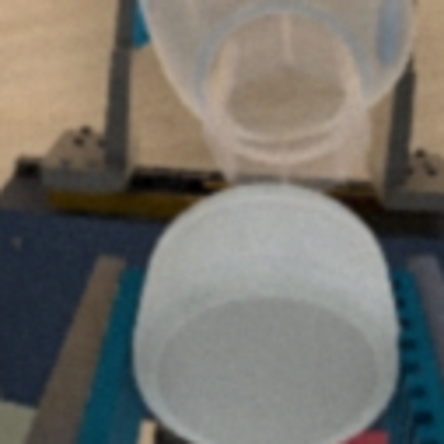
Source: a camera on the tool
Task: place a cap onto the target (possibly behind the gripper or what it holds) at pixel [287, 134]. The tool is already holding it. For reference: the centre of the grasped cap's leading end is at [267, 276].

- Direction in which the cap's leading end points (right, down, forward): [0.03, -0.33, 0.94]
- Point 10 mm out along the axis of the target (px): [289, 168]
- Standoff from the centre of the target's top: 25.9 mm
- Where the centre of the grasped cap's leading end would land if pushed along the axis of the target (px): [266, 174]
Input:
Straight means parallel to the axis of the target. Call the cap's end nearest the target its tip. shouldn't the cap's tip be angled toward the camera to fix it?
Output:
yes
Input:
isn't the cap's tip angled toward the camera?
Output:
no
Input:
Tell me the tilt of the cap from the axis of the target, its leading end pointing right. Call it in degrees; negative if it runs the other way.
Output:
0.1
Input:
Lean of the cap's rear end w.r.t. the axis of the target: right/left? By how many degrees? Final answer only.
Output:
0.1 degrees left
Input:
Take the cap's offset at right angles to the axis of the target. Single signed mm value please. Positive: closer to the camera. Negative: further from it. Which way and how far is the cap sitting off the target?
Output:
-7.6
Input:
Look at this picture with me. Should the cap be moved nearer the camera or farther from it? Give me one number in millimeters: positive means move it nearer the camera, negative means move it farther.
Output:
+7.6 mm
